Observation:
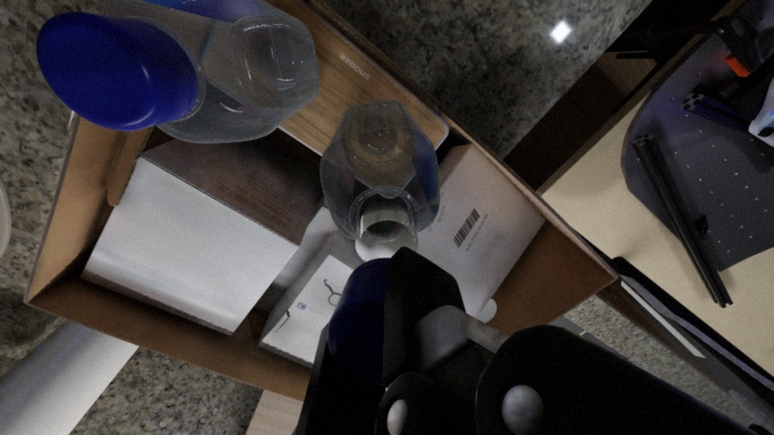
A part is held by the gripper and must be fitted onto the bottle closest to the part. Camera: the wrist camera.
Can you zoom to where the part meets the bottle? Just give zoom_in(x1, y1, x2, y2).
zoom_in(270, 170, 490, 390)
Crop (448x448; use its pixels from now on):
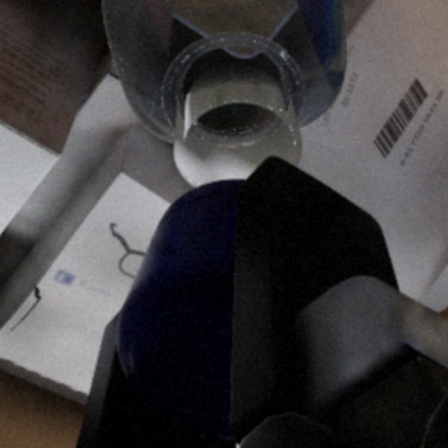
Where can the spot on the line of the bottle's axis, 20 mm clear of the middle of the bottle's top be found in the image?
(244, 220)
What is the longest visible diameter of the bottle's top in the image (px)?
129
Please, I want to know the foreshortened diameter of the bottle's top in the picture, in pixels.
106
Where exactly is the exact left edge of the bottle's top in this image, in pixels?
(173, 156)
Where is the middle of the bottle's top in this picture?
(238, 151)
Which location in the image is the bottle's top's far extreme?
(242, 201)
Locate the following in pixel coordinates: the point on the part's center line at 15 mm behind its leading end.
(231, 329)
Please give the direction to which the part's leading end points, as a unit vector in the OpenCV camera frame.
[0.14, -0.38, 0.91]
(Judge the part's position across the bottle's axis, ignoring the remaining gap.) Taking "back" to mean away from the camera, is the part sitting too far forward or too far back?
too far back
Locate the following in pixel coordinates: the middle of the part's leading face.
(245, 259)
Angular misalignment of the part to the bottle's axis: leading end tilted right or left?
right
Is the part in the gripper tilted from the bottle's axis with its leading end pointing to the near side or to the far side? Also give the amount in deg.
8° to the far side
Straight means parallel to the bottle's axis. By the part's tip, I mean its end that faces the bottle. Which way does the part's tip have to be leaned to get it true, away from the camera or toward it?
Toward
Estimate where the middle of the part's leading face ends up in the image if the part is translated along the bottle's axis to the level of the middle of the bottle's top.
(238, 167)
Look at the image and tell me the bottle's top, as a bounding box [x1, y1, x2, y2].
[173, 94, 302, 201]
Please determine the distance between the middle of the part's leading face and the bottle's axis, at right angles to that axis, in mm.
4.0
